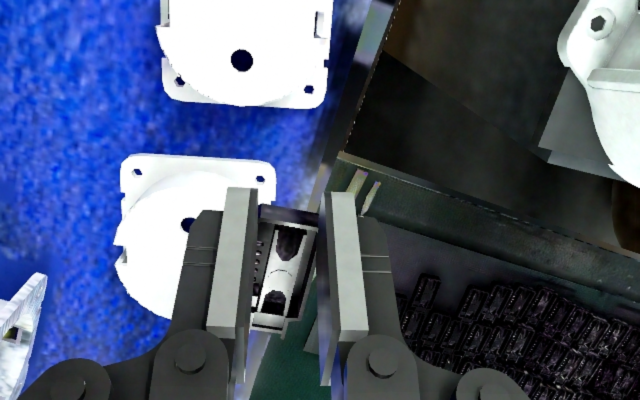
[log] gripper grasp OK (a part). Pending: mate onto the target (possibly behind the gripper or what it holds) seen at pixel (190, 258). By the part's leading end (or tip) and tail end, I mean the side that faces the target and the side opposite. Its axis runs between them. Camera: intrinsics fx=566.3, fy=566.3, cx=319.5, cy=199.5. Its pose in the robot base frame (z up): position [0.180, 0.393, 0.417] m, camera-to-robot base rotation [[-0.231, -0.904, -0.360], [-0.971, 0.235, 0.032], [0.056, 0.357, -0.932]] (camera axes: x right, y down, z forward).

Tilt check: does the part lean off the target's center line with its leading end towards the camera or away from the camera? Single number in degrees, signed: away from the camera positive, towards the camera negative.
-6
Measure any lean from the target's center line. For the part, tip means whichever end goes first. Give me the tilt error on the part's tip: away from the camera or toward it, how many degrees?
Toward the camera, 6°
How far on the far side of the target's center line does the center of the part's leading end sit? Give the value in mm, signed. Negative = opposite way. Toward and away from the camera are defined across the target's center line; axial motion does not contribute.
-7
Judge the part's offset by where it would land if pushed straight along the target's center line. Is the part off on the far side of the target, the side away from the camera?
No
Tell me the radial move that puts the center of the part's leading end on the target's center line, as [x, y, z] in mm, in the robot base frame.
[3.8, 23.6, 0.0]
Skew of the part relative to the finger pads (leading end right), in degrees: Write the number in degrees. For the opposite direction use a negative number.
0
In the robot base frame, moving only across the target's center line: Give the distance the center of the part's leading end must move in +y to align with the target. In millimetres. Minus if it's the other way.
24
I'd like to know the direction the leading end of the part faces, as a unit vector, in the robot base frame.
[0.10, -0.04, -0.99]
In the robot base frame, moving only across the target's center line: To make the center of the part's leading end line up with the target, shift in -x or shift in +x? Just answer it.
+x
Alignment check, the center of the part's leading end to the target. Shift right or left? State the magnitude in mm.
23 mm left
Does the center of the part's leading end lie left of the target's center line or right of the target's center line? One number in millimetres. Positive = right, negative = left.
23
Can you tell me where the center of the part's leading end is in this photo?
(277, 263)
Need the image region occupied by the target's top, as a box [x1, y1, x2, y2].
[113, 187, 265, 323]
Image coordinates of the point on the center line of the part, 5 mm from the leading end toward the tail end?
(276, 274)
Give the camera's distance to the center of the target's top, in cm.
16.0 cm
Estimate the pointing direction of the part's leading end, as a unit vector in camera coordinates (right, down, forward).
[-0.04, -0.45, 0.89]
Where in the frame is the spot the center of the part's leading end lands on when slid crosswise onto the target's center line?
(185, 272)
